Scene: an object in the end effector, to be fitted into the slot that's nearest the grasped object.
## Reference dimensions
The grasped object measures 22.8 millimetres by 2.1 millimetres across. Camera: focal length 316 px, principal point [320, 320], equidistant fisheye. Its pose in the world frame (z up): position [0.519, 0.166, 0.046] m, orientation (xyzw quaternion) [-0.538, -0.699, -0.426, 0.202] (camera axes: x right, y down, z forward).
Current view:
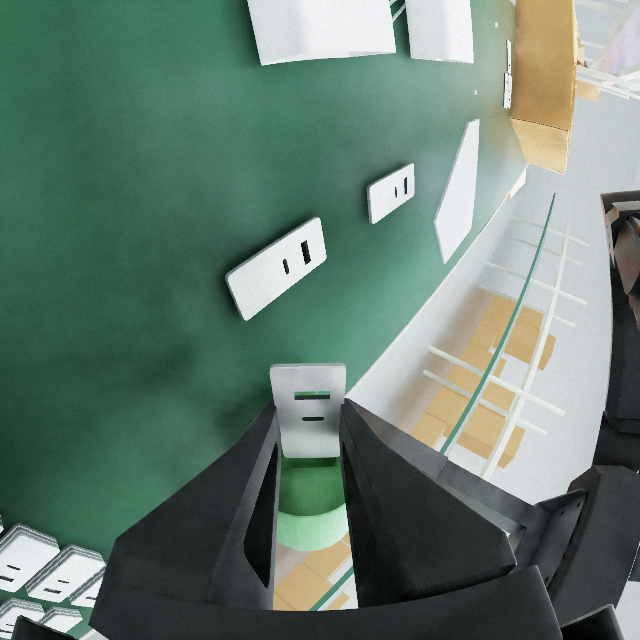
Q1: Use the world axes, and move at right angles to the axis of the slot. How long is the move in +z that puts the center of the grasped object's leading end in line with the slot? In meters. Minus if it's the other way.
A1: -0.0009
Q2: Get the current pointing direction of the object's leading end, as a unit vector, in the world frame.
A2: [0.86, 0.51, 0.00]
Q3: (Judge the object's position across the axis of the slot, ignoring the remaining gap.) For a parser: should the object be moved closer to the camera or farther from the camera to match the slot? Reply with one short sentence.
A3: It should be moved closer to the camera.
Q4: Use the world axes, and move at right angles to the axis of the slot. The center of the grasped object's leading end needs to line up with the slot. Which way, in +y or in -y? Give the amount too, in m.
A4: 0.0028 m -y
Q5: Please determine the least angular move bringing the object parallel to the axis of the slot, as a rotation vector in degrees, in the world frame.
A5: [0, 0, -1]
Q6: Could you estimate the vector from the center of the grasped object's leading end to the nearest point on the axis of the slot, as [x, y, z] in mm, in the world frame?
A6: [1.6, -2.8, -0.9]
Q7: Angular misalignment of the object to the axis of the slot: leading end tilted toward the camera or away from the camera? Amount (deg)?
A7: 1° away
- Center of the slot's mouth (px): [305, 462]
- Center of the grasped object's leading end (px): [312, 455]
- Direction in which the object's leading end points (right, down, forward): [0.01, 0.82, 0.57]
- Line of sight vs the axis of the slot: 30°
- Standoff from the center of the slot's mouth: 0.0027 m
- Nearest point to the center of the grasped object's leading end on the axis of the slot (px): [305, 459]
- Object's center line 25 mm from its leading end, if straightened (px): [311, 418]
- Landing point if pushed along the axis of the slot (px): [312, 459]
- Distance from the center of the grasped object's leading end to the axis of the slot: 0.0033 m
